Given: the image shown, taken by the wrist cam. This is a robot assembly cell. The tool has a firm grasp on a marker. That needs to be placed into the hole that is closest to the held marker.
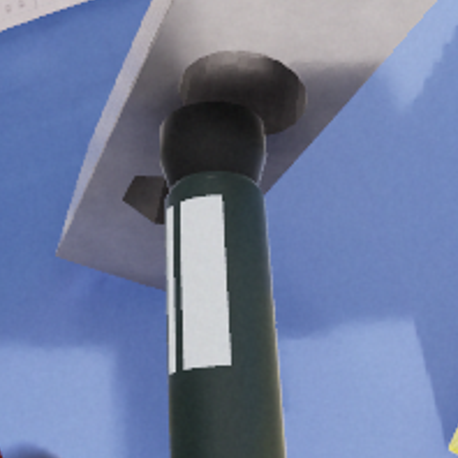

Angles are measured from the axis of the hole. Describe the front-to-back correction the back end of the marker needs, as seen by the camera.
Leaning toward the camera
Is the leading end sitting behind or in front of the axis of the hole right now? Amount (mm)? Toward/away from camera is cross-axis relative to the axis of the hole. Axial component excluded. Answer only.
6.1 mm behind
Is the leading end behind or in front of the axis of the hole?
Behind
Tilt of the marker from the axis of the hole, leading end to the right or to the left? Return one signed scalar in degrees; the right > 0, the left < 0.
-11
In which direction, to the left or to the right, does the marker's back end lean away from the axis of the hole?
Right
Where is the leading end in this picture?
[211, 121]
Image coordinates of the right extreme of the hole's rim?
[306, 107]
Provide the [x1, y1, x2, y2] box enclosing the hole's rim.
[179, 50, 306, 136]
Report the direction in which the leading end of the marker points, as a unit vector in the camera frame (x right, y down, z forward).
[-0.06, -0.82, 0.56]
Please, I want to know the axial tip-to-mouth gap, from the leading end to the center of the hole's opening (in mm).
1.3
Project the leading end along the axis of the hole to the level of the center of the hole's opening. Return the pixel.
[212, 115]
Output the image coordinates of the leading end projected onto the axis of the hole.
[241, 102]
